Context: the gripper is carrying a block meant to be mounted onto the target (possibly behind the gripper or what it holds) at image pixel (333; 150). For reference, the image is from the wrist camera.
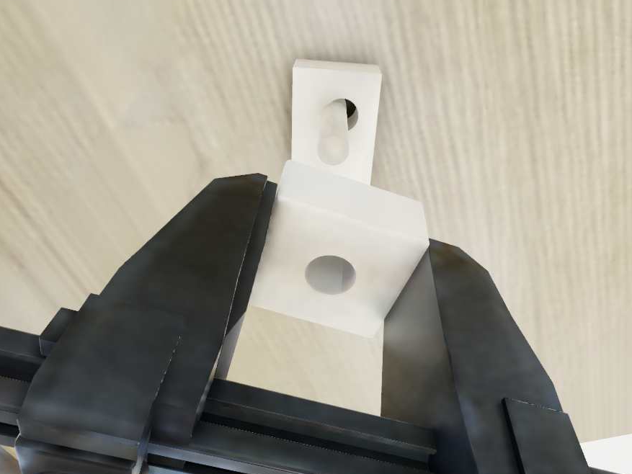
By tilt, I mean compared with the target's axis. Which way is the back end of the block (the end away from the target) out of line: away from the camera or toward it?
Away from the camera
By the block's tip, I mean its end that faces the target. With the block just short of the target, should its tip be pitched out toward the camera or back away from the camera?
Back away from the camera
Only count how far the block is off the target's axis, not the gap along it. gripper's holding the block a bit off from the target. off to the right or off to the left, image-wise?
to the right
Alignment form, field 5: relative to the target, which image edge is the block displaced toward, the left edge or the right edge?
Right edge
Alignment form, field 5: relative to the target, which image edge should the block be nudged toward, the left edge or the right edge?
Left edge
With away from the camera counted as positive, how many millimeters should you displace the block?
-7.1 mm
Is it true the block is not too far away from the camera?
No
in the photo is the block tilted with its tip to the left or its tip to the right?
right
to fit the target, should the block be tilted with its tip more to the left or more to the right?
left
